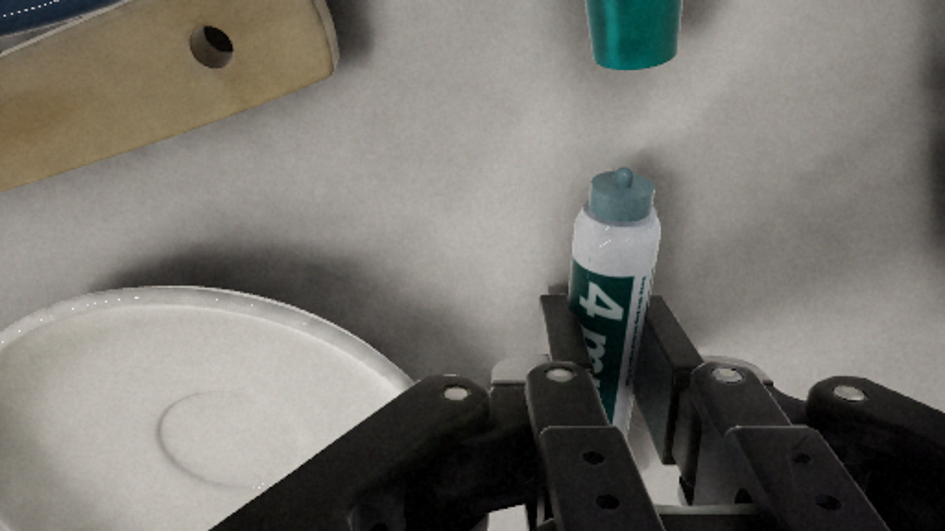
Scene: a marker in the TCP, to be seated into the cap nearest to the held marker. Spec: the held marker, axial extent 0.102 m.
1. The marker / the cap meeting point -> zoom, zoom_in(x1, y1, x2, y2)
zoom_in(450, 0, 810, 360)
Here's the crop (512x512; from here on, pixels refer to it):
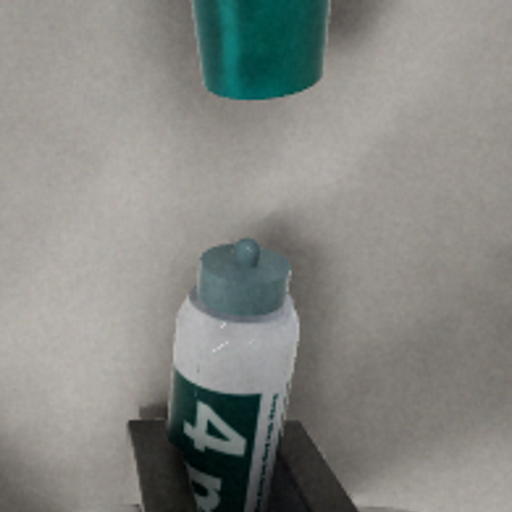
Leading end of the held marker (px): (248, 238)
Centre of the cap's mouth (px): (262, 77)
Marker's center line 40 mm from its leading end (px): (218, 470)
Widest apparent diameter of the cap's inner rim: 109 px
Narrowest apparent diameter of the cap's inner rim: 39 px
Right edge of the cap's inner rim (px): (318, 72)
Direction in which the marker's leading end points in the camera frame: [0.01, -0.85, -0.53]
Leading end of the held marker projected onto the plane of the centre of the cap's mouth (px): (242, 78)
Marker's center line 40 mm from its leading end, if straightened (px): (256, 459)

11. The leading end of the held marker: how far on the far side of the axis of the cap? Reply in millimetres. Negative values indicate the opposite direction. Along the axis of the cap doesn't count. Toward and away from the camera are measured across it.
0.2

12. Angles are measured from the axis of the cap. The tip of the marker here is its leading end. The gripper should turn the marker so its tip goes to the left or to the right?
So the tip goes to the left.

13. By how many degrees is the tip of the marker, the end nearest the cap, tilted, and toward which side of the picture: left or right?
8° to the right

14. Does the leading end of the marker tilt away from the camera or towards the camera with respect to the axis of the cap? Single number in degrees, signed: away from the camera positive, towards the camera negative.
5

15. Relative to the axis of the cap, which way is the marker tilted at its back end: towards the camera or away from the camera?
Towards
